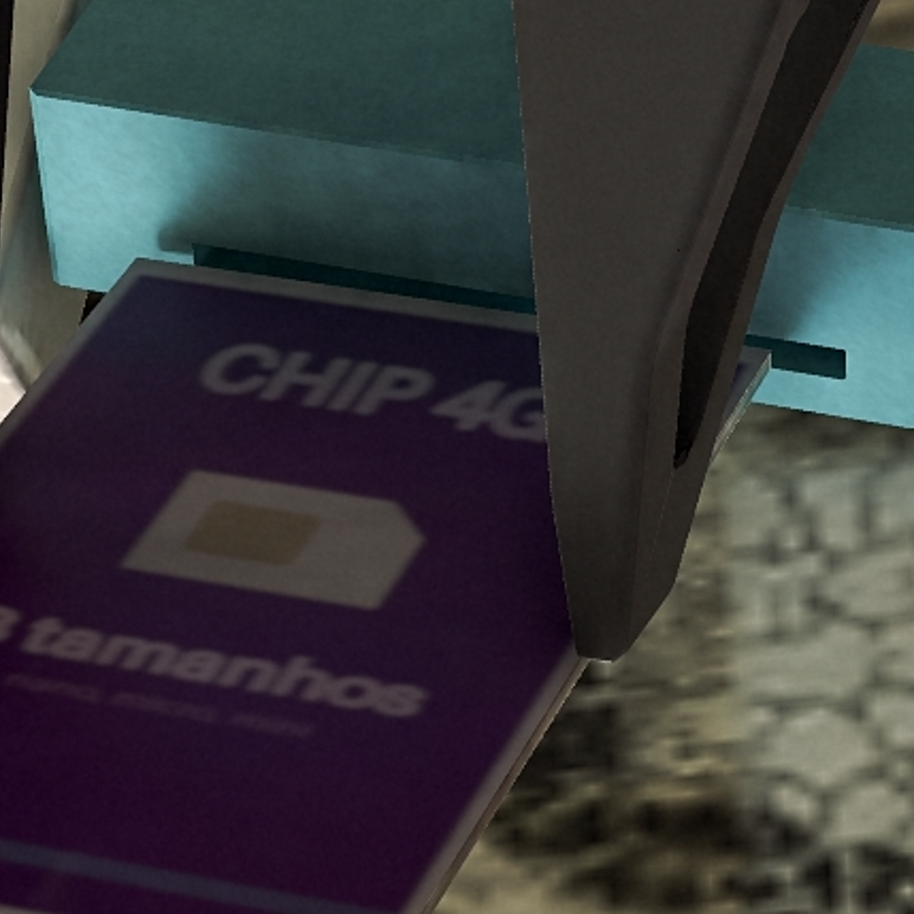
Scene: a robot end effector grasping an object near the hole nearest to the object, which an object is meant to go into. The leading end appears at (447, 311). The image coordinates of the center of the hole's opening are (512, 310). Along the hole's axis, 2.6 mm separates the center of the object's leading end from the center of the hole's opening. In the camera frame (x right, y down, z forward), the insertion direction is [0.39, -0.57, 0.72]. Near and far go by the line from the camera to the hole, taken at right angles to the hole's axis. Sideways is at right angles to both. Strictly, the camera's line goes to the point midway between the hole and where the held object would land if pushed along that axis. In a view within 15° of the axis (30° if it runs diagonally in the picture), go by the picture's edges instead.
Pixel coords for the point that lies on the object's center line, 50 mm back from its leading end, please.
(223, 622)
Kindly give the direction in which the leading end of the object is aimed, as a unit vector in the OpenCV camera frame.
[0.39, -0.48, 0.78]
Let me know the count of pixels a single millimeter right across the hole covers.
11.9
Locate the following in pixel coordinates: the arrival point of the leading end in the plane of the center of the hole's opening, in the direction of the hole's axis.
(458, 293)
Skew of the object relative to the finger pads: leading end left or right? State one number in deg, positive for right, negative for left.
1
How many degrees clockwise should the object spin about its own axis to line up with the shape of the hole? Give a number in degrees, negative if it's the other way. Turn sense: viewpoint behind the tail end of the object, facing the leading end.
1
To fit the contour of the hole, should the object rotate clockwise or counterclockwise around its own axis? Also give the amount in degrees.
clockwise, 1 degree
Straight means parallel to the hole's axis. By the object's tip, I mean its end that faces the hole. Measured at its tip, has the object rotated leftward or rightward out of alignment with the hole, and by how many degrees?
Rightward, 3°
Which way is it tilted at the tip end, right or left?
right
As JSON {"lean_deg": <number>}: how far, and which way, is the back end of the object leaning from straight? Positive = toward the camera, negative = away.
{"lean_deg": 6}
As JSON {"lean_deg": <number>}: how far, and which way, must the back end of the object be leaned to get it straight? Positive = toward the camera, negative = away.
{"lean_deg": -6}
